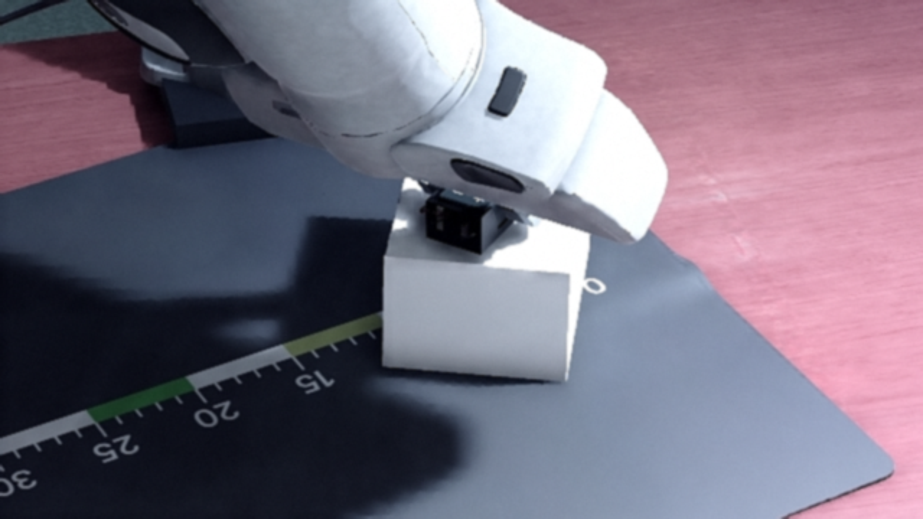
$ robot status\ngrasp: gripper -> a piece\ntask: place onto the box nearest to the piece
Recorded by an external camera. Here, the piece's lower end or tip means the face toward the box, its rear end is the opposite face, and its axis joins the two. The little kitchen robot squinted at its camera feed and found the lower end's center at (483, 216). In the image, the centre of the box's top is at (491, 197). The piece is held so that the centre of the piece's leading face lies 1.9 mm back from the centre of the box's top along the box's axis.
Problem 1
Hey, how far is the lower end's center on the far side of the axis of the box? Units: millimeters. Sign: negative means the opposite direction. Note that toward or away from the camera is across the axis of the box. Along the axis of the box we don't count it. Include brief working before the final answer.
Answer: Lower end at (483, 216), box at (491, 197)
Gap along the axis ≈ 1.9 mm
Pushed straight on, it lands at (483, 220)
Its miss has a component of 22.9 px towards the camera
Scale that way ≈ 1.25 px/mm
Offset = 22.9 / 1.25 = 18.3 mm
So: -18.3
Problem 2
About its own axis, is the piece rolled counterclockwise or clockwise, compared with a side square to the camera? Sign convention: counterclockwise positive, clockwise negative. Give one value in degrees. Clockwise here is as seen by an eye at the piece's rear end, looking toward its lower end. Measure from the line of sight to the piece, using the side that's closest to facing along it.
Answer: -29
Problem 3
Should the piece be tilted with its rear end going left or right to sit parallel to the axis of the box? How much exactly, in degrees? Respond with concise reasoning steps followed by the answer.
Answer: Lower end at (483, 216)
10 mm back along its center line: (483, 198)
If it were straight, that would be at (483, 198)
The difference has a component of 0.2 px left
At about 2.2 px/mm, that's 0.2 / 2.2 = 0.1 mm
Its rear end leans asin(0.1 / 10) = 1° that way, so its lower end points right
So: right, 1 deg
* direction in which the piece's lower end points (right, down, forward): [0.00, 0.82, 0.57]
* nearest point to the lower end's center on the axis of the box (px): (491, 194)
